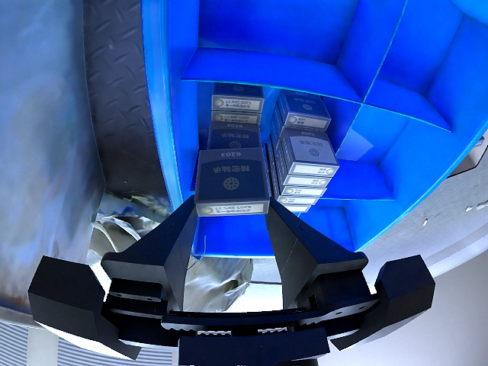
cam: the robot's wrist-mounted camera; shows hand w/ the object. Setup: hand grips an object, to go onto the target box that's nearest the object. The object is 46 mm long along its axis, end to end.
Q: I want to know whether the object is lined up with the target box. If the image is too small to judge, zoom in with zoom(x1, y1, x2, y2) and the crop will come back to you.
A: zoom(170, 60, 340, 230)
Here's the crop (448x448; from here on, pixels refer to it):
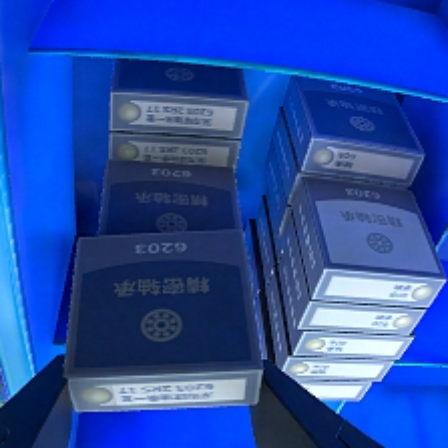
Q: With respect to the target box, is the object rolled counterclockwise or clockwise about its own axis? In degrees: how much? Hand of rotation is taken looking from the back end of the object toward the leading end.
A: 8° counterclockwise
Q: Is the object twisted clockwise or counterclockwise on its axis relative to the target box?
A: counterclockwise
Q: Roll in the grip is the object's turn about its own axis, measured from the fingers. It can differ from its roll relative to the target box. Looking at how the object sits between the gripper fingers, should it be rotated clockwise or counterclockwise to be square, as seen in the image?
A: Clockwise
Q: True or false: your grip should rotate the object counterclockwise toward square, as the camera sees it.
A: False
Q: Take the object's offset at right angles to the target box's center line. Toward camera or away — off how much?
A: 2.1 mm toward the camera.
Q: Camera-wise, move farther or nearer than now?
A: Farther
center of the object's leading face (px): (161, 252)
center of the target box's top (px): (174, 148)
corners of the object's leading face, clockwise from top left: (77, 236), (243, 228), (241, 268), (86, 276)
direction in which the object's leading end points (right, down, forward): [-0.05, -0.79, 0.61]
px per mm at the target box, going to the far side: 2.3
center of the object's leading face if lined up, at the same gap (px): (177, 257)
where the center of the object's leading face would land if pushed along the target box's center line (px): (161, 144)
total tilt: 1°
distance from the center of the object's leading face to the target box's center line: 4.8 mm
